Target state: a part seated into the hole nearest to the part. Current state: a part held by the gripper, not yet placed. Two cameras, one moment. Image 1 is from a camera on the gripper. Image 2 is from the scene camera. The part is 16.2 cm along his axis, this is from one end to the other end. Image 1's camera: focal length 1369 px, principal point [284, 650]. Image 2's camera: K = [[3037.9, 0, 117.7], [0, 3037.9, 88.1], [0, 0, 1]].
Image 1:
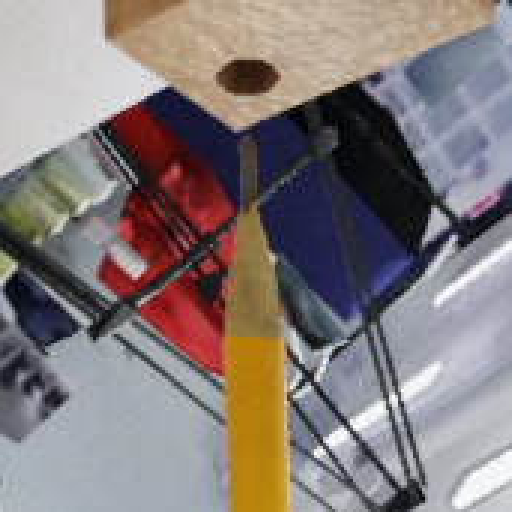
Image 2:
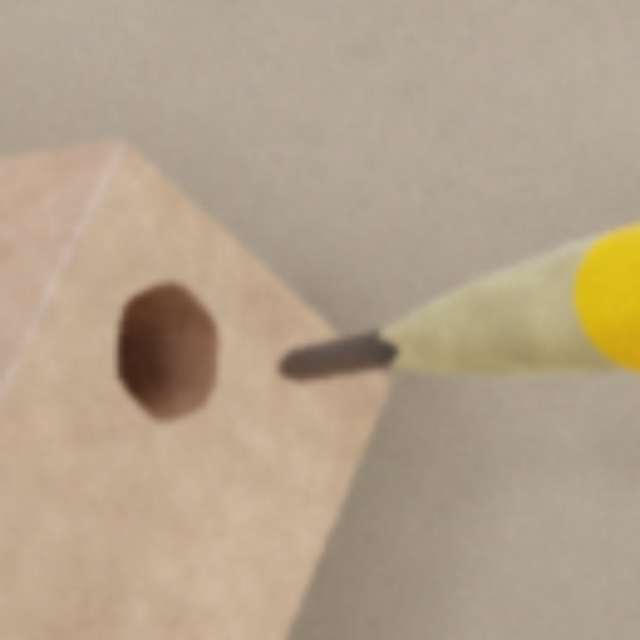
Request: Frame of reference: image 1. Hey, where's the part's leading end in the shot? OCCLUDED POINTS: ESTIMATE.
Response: [246, 134]

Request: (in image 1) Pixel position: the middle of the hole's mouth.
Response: [247, 77]

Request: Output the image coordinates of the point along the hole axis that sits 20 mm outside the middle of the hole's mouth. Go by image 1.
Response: [253, 229]

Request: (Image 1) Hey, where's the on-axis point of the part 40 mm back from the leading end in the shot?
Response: [257, 458]

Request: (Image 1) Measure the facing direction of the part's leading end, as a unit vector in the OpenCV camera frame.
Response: [-0.03, -1.00, 0.08]

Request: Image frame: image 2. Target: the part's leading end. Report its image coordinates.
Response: [283, 368]

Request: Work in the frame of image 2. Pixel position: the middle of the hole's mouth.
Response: [168, 351]

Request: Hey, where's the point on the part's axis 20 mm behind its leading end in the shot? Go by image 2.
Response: [543, 317]

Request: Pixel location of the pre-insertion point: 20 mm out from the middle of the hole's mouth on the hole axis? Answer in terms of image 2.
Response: [418, 330]

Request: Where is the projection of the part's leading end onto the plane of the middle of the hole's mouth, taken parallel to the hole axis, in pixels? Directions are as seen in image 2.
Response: [181, 376]

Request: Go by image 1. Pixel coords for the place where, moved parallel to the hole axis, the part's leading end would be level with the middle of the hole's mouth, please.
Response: [244, 70]

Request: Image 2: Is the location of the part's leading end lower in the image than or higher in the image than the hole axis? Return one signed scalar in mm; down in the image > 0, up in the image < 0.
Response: 1.5

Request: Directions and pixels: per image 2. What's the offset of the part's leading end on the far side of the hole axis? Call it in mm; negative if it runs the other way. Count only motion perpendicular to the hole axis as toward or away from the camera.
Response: 0.9

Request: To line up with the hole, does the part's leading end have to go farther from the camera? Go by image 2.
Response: No

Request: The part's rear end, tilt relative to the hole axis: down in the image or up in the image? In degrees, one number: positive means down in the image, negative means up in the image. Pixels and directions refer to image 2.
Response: -5
